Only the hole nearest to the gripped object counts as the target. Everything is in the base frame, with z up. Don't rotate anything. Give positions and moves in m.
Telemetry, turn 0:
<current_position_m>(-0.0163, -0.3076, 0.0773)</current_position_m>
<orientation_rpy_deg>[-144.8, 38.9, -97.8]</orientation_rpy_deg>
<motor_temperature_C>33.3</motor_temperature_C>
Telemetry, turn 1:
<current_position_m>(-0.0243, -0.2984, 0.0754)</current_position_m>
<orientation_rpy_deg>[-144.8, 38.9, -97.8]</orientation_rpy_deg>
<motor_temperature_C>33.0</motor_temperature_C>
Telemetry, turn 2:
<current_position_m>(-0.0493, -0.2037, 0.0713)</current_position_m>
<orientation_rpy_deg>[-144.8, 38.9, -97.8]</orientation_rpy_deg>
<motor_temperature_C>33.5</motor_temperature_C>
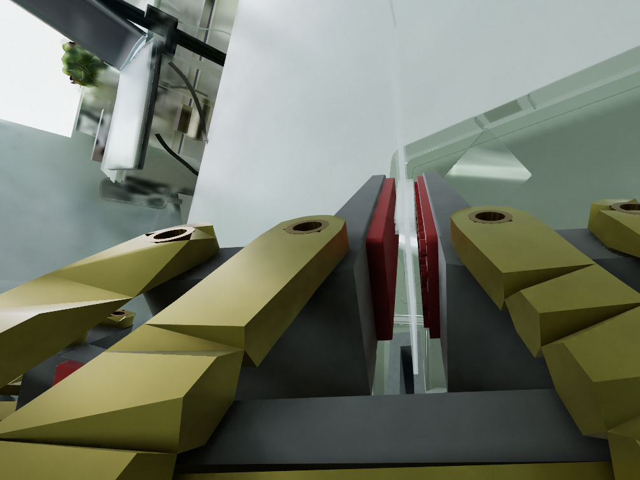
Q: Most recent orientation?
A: [-144.8, 38.9, -97.8]
